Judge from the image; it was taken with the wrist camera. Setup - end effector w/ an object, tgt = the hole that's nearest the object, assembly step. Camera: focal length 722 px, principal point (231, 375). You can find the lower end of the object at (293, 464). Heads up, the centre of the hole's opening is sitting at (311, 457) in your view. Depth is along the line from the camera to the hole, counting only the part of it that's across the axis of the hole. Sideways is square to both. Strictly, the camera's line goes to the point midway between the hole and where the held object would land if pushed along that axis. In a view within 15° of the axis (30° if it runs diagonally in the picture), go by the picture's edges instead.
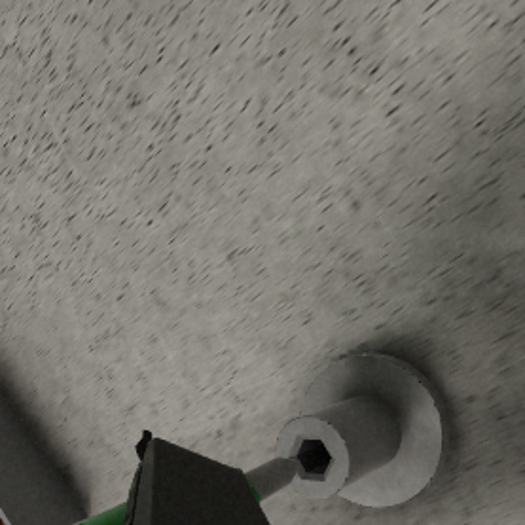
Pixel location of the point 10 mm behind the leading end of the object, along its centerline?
(274, 475)
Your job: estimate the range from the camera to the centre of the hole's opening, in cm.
18.9 cm
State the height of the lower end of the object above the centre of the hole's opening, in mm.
14.4
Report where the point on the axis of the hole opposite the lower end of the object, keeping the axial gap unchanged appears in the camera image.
(282, 471)
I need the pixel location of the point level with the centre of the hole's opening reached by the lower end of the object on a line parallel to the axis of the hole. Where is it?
(321, 451)
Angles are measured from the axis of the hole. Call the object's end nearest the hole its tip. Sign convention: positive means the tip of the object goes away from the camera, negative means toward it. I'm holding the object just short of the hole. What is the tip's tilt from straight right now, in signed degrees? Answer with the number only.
4
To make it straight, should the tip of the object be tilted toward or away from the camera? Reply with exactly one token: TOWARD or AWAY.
TOWARD
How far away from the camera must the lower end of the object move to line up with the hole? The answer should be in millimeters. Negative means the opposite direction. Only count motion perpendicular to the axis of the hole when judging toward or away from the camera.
3.7
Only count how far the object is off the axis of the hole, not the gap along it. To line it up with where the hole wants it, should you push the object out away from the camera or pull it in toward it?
Push out
